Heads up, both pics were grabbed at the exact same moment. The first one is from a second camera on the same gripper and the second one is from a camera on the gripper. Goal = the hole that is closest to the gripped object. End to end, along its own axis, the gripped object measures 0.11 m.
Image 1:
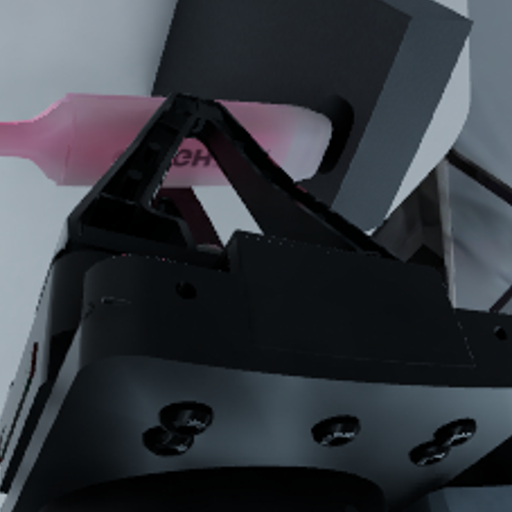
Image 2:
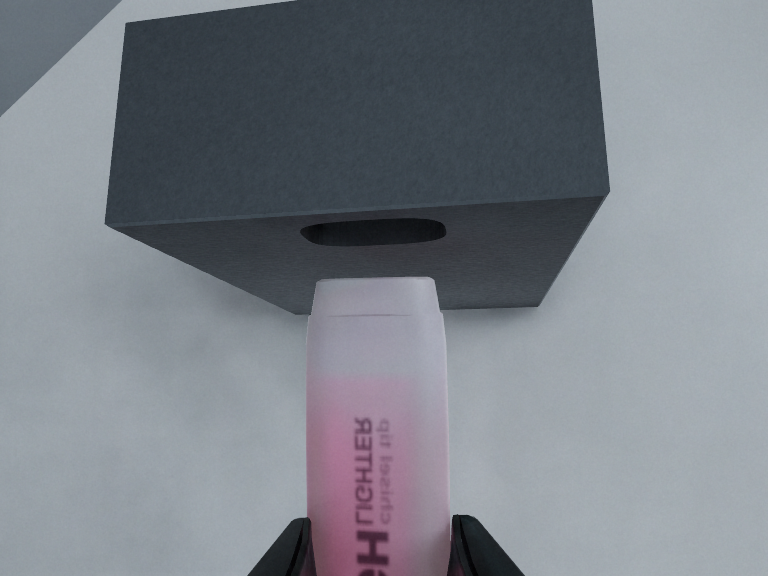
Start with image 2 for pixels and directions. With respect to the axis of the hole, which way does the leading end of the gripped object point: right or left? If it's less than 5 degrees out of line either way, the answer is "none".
none

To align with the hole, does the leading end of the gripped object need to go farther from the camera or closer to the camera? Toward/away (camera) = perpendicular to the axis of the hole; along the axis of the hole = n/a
farther

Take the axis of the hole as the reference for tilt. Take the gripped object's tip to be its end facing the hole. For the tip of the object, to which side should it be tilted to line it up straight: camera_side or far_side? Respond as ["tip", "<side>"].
["tip", "far_side"]

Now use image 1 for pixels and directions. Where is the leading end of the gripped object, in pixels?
(315, 146)

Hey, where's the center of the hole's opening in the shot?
(327, 134)

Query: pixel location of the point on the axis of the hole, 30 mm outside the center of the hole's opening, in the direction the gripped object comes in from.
(261, 145)

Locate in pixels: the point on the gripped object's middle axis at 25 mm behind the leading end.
(249, 145)

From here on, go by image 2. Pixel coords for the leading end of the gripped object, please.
(375, 278)

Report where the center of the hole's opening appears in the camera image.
(373, 233)

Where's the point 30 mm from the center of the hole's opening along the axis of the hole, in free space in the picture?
(373, 400)

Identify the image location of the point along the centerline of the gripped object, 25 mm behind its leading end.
(377, 422)

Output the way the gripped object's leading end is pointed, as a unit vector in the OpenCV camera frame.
[-0.02, -1.00, 0.01]

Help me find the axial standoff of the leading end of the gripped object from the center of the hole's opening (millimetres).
9

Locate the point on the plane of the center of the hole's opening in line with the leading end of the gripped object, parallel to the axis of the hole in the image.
(375, 227)

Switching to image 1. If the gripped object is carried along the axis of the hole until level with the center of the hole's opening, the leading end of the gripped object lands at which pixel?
(334, 142)

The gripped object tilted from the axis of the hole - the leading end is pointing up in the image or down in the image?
down

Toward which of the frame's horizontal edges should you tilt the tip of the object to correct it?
Toward the top edge
